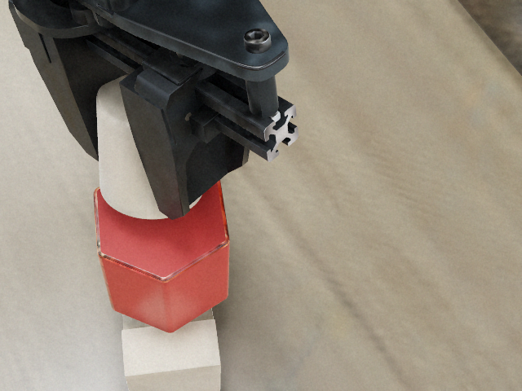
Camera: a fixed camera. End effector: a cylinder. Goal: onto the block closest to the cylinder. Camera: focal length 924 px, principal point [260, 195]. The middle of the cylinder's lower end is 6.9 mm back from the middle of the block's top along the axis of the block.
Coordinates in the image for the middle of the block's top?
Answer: [160, 214]

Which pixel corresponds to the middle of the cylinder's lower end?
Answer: [152, 187]

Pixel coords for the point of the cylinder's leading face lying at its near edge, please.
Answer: [158, 220]

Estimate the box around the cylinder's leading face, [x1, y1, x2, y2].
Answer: [99, 156, 203, 220]

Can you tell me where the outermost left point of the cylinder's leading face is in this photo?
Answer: [100, 189]

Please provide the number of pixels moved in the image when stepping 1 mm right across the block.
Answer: 3.5

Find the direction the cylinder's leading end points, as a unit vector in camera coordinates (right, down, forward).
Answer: [-0.08, 0.77, 0.63]

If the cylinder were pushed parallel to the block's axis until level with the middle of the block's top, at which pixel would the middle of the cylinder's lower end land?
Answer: [153, 199]

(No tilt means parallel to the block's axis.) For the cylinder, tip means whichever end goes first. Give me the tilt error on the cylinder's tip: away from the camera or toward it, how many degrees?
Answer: Toward the camera, 21°

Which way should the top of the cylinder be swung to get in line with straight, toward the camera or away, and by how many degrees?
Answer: Toward the camera, 21°

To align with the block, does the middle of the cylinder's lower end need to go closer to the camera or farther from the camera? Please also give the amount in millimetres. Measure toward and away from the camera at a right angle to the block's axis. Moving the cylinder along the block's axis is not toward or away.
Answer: closer, 5.4 mm

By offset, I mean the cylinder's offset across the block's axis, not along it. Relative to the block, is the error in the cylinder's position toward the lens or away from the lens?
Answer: Away from the lens

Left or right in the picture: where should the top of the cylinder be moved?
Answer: Left

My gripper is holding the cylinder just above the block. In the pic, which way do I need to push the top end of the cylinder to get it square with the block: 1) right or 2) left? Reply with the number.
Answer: 2

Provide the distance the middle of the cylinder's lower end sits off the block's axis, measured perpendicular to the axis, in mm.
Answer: 5.6 mm

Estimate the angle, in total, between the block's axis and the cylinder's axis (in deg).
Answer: 21°
